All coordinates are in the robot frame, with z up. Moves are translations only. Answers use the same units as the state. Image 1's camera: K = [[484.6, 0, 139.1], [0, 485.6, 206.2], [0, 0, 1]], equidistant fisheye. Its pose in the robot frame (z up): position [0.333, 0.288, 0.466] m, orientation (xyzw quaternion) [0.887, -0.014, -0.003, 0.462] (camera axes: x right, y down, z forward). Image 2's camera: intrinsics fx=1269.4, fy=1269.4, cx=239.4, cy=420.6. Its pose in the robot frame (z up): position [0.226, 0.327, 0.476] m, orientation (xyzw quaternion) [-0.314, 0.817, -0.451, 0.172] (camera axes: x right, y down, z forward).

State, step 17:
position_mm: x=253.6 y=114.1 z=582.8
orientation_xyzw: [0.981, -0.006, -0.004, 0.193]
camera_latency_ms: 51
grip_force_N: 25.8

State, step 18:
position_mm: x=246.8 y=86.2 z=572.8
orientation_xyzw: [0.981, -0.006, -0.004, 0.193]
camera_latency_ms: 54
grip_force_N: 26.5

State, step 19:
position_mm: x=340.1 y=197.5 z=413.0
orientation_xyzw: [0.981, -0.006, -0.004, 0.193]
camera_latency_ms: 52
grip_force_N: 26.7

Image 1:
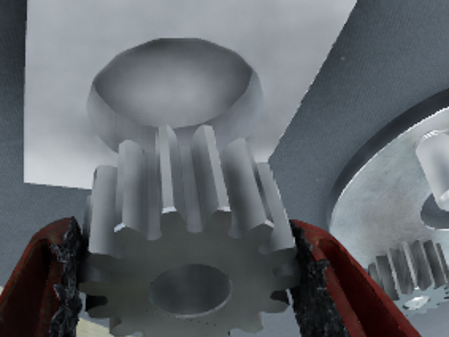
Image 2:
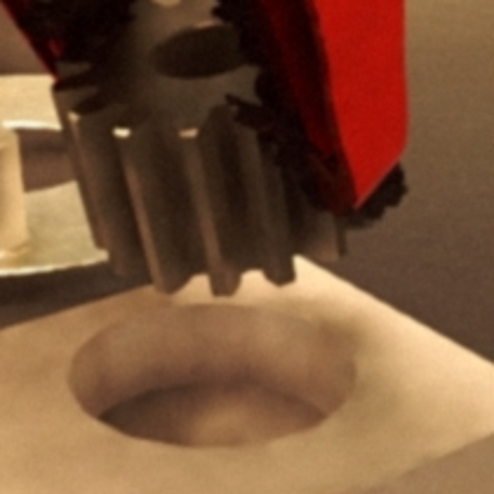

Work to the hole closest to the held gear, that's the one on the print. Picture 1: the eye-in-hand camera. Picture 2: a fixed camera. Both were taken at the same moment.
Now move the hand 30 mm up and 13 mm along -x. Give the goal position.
x=327.1 y=197.5 z=443.0
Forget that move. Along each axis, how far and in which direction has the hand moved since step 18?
x=93.3 y=111.3 z=-159.8
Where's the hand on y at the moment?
197.5
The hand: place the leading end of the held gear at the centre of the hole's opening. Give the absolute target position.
x=339.9 y=203.5 z=389.1
